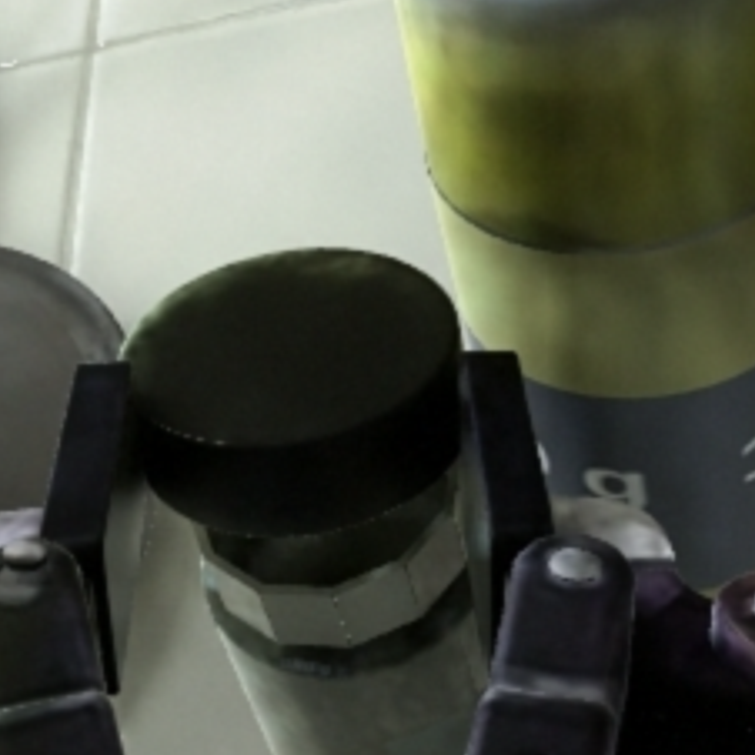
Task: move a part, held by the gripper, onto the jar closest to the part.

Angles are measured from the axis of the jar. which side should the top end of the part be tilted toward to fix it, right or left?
left
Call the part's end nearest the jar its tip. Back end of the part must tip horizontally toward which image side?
Left
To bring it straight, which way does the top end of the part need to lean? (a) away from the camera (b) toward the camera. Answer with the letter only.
b
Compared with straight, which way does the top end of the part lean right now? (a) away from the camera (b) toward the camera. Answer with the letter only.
a
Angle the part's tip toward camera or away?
away
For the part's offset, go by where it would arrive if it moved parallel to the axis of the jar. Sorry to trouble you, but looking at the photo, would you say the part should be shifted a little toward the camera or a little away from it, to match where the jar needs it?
away
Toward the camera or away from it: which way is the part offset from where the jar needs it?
Toward
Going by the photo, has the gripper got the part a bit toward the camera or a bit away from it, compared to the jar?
A bit toward the camera, 1.9 mm.
